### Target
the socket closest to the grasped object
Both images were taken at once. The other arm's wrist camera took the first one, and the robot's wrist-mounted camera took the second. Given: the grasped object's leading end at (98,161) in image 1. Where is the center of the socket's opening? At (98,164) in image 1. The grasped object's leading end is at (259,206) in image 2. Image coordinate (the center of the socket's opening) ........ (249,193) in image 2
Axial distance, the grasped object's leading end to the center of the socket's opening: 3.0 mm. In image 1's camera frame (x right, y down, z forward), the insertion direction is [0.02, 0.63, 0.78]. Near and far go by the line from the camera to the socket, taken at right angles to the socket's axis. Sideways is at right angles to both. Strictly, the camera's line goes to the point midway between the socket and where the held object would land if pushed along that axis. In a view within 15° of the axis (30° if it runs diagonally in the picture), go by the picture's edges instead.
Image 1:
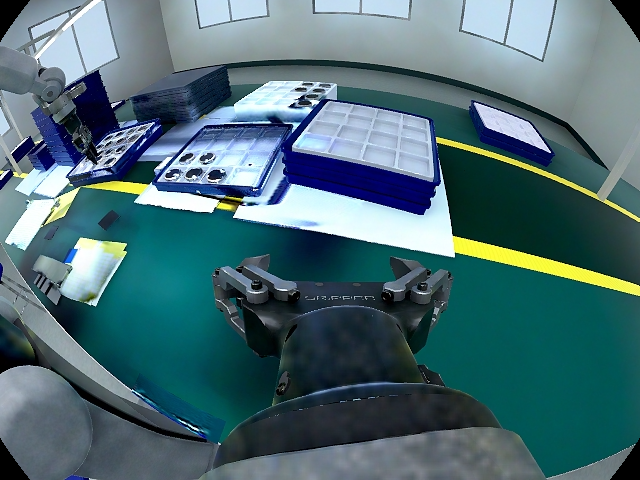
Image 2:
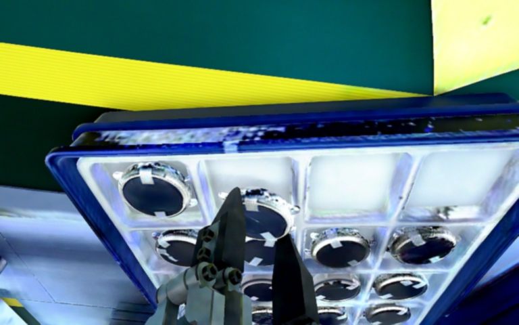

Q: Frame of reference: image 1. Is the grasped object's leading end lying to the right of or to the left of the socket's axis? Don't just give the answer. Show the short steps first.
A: Leading end at (98,161), socket at (98,164)
Gap along the axis ≈ 3.0 mm
Pushed straight in, it lands at (99,162)
Its miss has a component of 1.2 px to the right
Scale that way ≈ 0.3 px/mm
Offset = 1.2 / 0.3 = 4.0 mm
So: right

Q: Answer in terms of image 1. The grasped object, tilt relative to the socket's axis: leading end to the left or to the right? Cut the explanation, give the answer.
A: left

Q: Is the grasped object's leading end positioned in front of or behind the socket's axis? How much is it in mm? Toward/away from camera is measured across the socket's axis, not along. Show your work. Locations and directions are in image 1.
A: Image 1: leading end at (98,161), socket at (98,164)
Image 2: leading end at (259,206), socket at (249,193)
Let g be the gap along the axis, d the offset away from image 1's camera, and s the offset to the right in image 1
s ≈ 4.1 mm
In image 1 it looks 5.9 mm out along the axis: 0.95 g + 0.31 d = 5.9
In image 2 it looks 7.1 mm across the axis (right is positive): 0.9 d - 0.44 s = 7.1
Solving: g = 3.0 mm, d = 9.9 mm
So: 9.9 mm behind
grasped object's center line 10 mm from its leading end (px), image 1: (97,159)
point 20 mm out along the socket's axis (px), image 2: (247,219)
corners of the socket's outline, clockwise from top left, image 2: (194,159), (297,156), (295,222), (212,223)
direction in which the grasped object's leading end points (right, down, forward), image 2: [0.19, -0.69, 0.69]
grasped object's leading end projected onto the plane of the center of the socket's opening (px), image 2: (259,203)

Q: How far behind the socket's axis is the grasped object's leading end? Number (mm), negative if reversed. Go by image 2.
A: 8.1

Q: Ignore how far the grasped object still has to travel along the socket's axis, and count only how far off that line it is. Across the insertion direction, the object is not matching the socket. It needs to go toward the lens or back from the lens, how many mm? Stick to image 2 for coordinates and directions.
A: Toward the lens, 8.1 mm.

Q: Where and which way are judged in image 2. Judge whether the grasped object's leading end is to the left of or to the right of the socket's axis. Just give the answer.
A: right

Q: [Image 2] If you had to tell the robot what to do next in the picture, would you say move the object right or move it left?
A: I'd say move it left.
